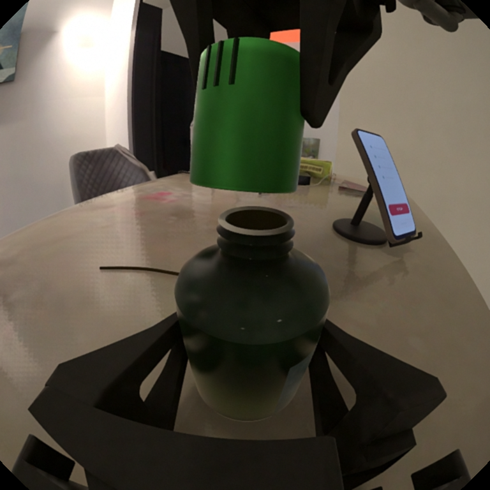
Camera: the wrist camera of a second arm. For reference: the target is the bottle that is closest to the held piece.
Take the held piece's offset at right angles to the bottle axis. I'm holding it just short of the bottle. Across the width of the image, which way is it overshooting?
To the left.
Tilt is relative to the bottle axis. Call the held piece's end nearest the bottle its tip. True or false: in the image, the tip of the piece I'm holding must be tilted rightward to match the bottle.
True
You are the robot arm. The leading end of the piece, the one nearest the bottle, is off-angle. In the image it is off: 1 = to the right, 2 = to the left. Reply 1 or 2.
2
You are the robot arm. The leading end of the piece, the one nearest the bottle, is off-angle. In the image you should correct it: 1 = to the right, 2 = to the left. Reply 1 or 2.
1
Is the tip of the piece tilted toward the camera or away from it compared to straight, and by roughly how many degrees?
Toward the camera, 5.8°
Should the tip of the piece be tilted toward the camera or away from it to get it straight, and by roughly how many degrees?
Away from the camera, 5.8°
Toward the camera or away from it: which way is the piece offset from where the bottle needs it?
Away
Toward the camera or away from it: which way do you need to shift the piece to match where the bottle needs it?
Toward
